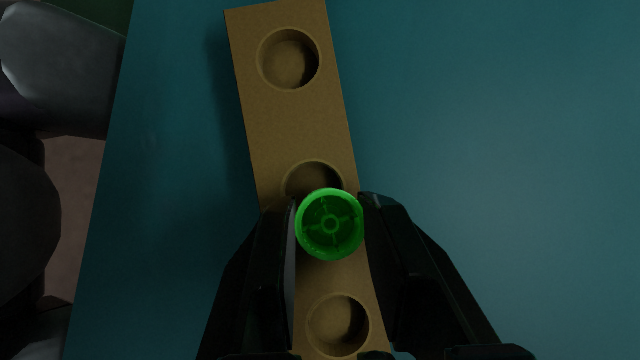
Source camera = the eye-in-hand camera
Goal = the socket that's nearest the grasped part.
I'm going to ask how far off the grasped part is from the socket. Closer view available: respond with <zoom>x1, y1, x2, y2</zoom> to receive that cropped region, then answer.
<zoom>220, 100, 430, 310</zoom>
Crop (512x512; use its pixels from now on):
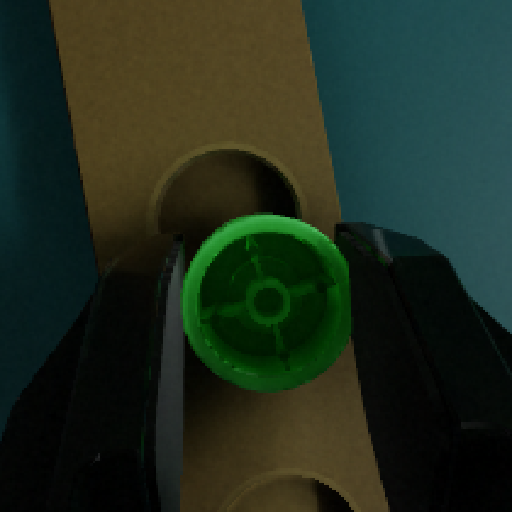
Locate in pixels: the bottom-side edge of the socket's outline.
(228, 298)
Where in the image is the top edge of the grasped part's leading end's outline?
(263, 213)
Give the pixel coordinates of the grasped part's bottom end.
(263, 289)
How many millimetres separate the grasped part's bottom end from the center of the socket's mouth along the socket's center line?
Can't tell exactly when looking along the axis: probably 0 to 8 mm. A side view would help.
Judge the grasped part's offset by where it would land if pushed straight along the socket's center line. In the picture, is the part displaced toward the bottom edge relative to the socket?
Yes
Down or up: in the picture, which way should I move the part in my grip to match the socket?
up
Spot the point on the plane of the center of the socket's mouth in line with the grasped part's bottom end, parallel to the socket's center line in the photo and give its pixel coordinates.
(261, 285)
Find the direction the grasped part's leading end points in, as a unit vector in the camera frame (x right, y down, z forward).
[-0.03, 0.01, 1.00]
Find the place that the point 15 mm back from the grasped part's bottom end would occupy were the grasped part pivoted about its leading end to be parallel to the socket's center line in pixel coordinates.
(268, 302)
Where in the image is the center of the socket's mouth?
(228, 223)
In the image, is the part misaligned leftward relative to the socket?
No
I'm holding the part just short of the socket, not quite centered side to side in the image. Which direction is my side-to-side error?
Rightward.
